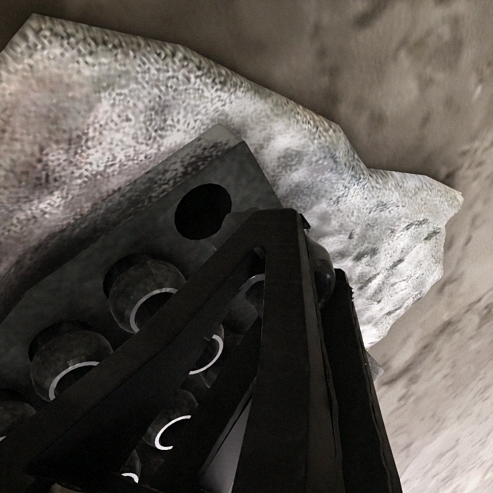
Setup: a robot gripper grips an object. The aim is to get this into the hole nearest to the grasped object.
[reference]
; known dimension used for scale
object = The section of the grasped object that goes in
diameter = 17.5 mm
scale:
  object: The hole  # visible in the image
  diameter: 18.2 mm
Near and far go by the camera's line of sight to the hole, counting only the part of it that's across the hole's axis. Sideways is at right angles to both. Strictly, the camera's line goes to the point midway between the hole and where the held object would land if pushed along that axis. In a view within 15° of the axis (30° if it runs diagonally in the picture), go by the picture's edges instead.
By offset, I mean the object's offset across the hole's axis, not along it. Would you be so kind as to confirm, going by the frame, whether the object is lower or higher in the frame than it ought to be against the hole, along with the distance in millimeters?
Higher, 3 mm
